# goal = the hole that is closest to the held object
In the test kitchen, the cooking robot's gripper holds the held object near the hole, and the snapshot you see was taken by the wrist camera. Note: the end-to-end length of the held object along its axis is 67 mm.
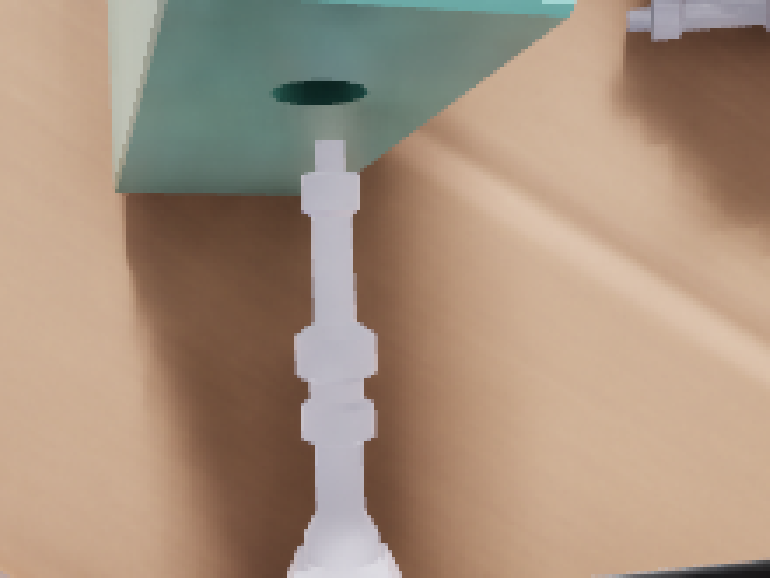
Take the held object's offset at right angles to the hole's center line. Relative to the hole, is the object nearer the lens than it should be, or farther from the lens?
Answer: Farther
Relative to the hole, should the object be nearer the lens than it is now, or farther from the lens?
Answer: Nearer
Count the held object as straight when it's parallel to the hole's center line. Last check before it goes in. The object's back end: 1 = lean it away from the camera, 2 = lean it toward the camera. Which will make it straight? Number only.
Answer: 2
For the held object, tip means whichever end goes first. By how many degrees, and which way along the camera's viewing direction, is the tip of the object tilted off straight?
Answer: 11° toward the camera
